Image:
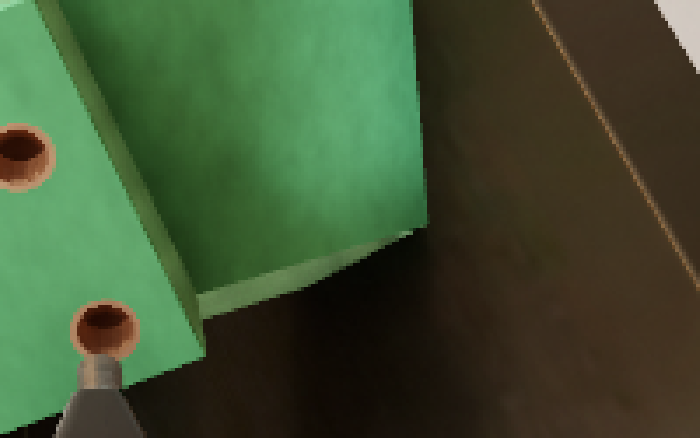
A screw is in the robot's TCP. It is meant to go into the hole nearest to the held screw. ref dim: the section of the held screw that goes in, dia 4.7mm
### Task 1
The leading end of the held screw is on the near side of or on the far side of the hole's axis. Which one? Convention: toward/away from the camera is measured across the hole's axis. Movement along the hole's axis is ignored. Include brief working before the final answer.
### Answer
Leading end at (99, 367), hole at (105, 331)
Gap along the axis ≈ 10.8 mm
Pushed straight in, it lands at (98, 314)
Its miss has a component of 17.1 px to the near side
Scale that way ≈ 7.93 px/mm
Offset = 17.1 / 7.93 = 2.2 mm
=> near side

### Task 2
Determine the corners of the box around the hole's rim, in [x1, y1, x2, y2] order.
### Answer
[76, 305, 134, 356]

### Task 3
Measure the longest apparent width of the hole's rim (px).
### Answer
59 px

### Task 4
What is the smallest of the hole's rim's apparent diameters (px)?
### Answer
50 px

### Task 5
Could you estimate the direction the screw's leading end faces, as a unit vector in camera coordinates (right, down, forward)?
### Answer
[0.00, -0.48, 0.87]

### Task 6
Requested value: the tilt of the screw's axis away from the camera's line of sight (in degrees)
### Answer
41°

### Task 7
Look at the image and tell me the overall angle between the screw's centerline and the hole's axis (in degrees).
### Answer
9°
